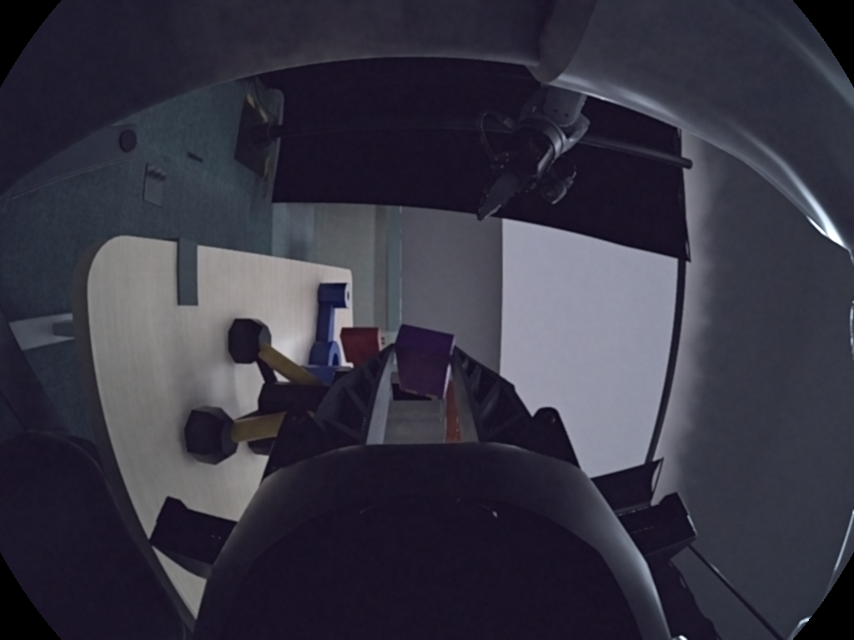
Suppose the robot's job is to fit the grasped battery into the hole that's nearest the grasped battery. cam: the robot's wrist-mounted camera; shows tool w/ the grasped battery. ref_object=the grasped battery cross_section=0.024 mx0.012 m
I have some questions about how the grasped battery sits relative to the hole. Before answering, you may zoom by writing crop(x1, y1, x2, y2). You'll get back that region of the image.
crop(330, 230, 550, 450)
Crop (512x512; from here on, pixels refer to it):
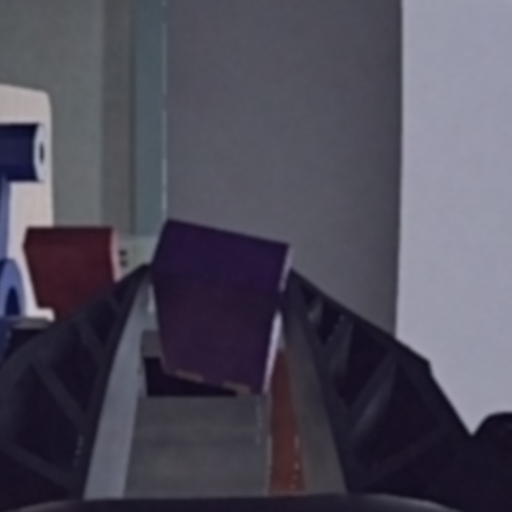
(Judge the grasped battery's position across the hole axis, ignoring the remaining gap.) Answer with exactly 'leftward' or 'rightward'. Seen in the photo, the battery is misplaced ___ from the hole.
rightward
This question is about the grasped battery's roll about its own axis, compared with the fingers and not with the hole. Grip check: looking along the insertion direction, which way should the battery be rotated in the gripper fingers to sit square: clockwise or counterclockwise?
Counterclockwise
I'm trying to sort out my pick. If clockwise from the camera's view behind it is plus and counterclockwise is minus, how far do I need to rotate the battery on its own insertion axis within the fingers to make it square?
-14°
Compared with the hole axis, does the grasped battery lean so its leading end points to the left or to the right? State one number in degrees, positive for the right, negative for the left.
1
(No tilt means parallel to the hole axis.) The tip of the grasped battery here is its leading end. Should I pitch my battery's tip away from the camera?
No.
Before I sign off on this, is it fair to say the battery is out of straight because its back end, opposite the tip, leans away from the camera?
No
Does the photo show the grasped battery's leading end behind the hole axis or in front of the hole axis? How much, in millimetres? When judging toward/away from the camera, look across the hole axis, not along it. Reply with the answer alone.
11.7 mm in front
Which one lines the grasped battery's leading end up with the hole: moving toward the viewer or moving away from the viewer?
away
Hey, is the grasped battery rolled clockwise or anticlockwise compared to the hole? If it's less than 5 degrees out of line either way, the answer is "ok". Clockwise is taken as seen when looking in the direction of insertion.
clockwise
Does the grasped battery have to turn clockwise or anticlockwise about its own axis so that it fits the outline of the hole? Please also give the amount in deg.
15 degrees anticlockwise
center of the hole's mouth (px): (188, 376)
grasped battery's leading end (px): (219, 363)
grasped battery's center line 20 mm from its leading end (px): (219, 326)
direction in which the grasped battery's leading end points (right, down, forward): [-0.01, 0.57, 0.82]
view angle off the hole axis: 35 degrees
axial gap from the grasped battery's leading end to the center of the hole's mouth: 22.1 mm
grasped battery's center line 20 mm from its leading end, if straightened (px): (220, 308)
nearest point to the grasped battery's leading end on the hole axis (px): (187, 324)
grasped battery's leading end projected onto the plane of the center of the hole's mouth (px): (218, 413)
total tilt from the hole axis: 12 degrees
